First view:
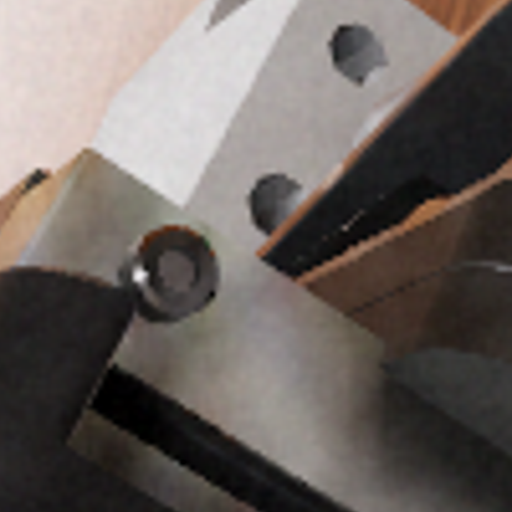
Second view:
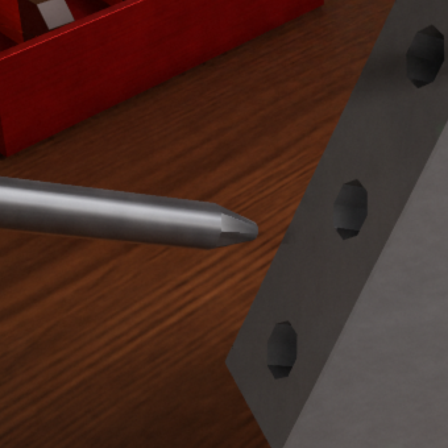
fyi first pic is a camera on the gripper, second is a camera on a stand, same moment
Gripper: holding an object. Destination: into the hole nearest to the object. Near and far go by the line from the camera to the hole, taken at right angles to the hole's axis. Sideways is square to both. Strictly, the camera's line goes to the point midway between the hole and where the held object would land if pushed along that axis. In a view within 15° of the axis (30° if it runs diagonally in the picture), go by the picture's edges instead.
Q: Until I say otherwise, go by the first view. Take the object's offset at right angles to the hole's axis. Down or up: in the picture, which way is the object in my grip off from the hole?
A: up
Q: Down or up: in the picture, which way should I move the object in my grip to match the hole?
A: down
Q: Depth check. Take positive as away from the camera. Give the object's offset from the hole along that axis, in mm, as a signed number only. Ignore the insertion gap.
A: +7.4
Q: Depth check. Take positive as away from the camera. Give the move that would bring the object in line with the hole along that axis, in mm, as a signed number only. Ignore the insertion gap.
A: -7.4
